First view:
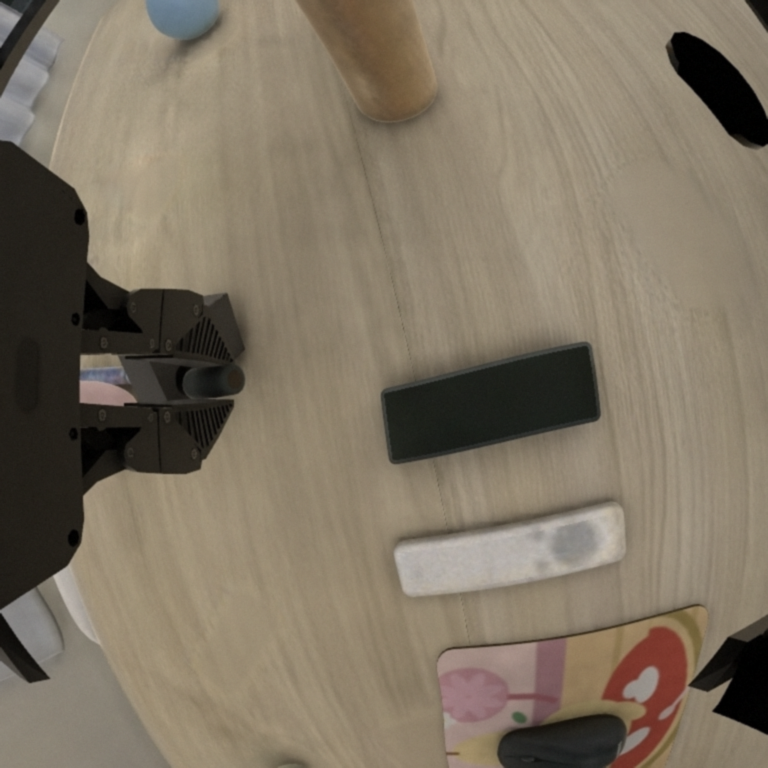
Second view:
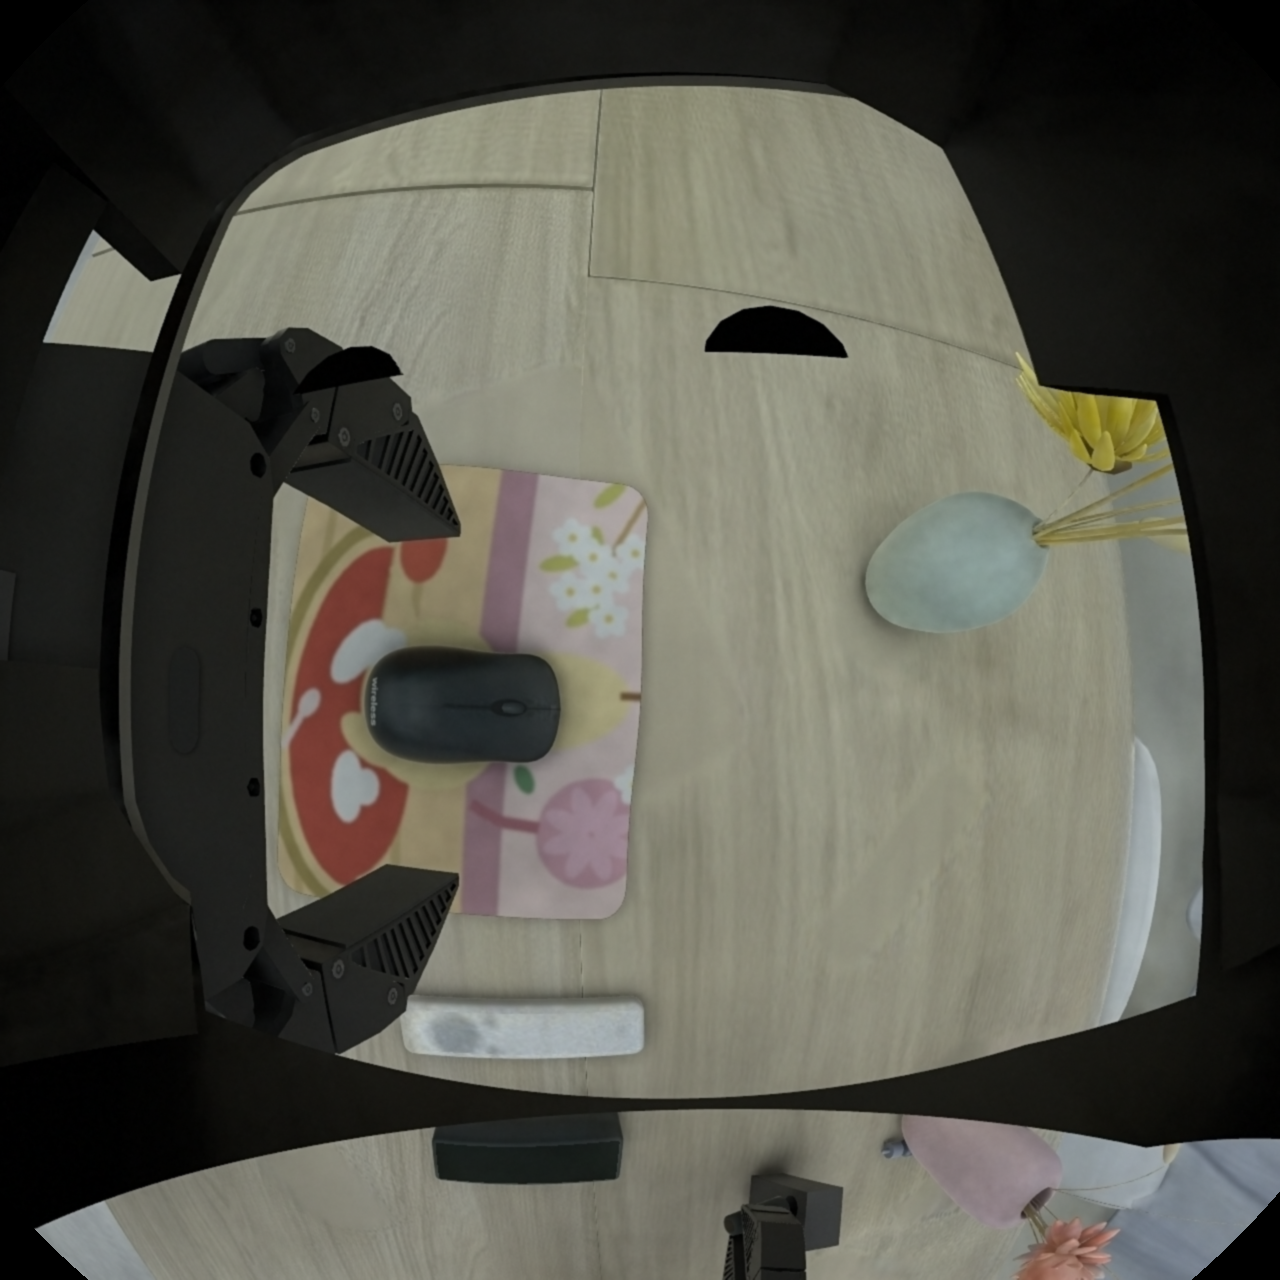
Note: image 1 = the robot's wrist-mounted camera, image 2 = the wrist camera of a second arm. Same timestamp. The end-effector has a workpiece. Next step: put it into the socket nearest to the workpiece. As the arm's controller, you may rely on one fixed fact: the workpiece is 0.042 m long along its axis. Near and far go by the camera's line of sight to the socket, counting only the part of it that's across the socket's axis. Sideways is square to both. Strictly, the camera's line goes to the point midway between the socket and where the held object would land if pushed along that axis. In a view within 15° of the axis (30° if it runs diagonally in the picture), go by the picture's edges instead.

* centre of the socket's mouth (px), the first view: (186, 379)
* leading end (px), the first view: (194, 383)
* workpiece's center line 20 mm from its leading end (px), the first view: (213, 383)
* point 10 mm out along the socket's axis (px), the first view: (198, 379)
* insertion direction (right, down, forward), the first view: [-0.96, -0.01, 0.27]
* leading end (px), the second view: (782, 1207)
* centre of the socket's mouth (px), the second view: (790, 1207)
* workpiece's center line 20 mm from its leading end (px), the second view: (757, 1214)
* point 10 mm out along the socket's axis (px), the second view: (777, 1209)
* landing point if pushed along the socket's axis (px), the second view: (792, 1206)
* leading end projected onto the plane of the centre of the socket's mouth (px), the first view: (185, 383)

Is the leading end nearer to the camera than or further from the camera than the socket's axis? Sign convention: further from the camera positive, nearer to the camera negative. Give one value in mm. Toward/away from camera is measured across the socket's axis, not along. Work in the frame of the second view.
-2.4

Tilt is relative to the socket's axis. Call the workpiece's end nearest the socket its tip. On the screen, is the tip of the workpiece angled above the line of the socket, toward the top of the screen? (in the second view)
Yes

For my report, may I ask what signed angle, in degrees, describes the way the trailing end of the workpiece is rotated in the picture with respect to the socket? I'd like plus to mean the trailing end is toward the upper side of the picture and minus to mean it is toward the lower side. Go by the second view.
-11.5°

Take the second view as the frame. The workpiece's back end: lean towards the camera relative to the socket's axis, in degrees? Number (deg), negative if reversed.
+9.5

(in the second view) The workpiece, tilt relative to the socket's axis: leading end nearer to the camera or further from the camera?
further

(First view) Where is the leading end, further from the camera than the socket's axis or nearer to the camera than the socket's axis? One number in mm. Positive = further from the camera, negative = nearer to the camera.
-0.6
